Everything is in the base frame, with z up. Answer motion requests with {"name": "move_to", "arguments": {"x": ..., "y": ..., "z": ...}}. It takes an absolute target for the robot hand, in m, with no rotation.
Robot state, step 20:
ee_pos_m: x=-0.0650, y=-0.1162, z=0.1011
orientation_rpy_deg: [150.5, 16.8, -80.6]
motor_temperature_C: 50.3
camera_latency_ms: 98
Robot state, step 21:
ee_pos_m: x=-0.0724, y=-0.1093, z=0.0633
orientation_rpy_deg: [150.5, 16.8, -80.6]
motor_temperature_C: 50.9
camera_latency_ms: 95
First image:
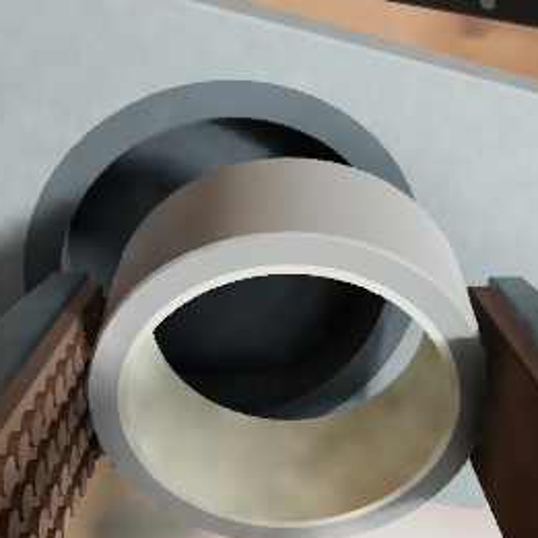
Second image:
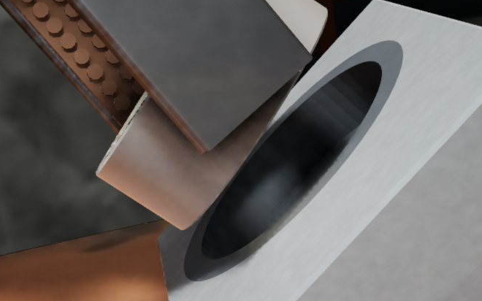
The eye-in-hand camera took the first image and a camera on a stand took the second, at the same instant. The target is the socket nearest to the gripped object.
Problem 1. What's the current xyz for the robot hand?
x=-0.0724, y=-0.1093, z=0.0633
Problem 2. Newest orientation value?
[150.5, 16.8, -80.6]
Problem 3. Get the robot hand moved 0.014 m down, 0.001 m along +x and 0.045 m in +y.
{"name": "move_to", "arguments": {"x": -0.0714, "y": -0.0643, "z": 0.0493}}
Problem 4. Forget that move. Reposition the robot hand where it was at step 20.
{"name": "move_to", "arguments": {"x": -0.0650, "y": -0.1162, "z": 0.1011}}
